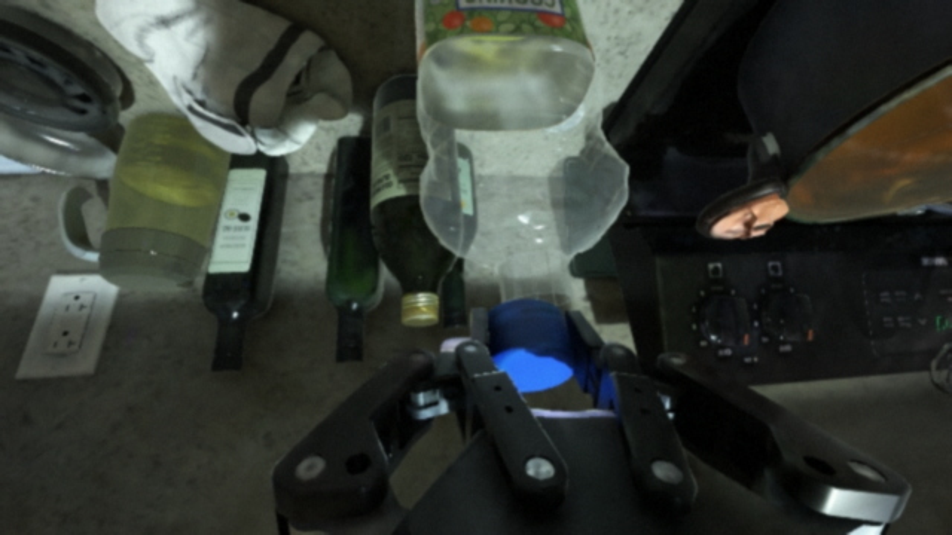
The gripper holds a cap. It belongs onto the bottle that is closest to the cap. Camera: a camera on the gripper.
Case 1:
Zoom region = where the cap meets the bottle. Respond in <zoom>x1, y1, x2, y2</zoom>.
<zoom>440, 230, 630, 420</zoom>
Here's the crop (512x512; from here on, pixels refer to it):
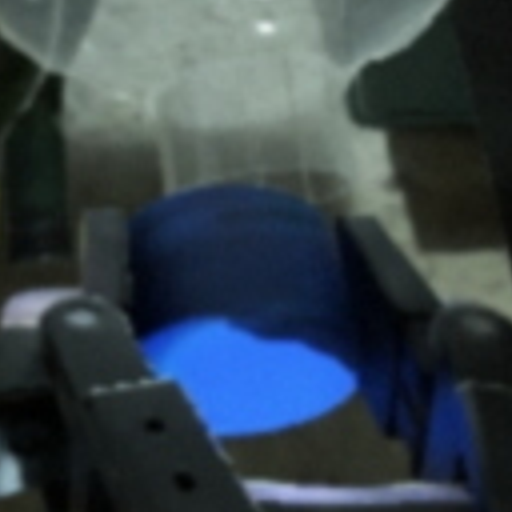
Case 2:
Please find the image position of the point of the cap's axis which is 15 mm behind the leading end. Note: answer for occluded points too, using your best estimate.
(229, 322)
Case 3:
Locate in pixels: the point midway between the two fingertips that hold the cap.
(222, 262)
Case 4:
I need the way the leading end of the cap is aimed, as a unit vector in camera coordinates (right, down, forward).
[-0.01, -0.71, 0.70]
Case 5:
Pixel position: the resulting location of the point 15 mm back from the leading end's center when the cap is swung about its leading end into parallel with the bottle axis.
(231, 333)
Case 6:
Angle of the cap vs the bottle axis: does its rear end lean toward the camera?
Yes
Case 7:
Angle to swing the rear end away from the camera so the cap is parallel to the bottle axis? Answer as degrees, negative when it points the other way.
24.5
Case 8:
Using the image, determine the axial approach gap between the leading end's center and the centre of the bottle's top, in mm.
10.3
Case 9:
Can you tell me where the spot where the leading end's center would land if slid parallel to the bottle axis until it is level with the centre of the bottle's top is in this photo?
(214, 198)
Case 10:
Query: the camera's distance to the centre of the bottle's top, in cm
17.9 cm
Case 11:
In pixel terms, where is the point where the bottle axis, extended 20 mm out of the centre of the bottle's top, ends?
(275, 300)
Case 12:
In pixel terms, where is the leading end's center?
(220, 251)
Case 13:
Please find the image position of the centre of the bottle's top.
(260, 193)
